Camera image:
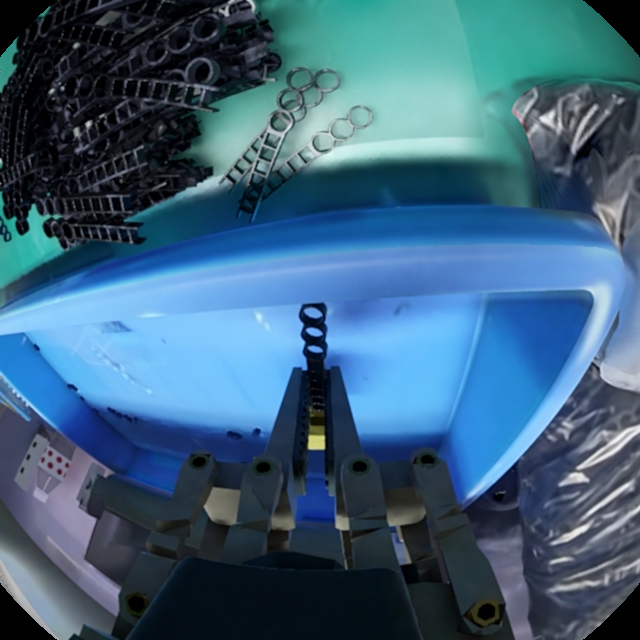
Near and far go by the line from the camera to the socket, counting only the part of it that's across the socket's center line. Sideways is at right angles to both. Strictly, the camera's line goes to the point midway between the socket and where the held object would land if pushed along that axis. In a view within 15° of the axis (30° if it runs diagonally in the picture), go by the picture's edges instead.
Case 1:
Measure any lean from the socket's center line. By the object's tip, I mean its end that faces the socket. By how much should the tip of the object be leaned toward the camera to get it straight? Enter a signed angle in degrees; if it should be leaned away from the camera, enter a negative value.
-9°

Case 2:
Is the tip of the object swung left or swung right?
It's swung right.

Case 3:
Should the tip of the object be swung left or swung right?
It should be swung left.

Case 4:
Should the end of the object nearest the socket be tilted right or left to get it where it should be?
left

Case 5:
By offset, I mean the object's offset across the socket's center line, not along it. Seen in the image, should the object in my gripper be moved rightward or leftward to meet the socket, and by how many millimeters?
Rightward, 2.8 mm

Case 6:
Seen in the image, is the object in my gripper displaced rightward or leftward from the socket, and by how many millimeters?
Leftward, 2.8 mm

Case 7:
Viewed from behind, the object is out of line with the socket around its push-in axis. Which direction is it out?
Clockwise

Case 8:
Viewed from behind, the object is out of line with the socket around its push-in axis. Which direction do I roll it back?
Counterclockwise

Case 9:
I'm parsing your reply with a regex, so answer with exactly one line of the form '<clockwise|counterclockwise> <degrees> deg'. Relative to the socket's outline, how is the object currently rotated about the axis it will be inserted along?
clockwise 11 deg

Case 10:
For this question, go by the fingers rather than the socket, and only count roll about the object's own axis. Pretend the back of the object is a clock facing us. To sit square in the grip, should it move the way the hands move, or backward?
It should move backward, 9°.

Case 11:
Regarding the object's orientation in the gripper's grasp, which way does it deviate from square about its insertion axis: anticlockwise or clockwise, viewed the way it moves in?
Clockwise
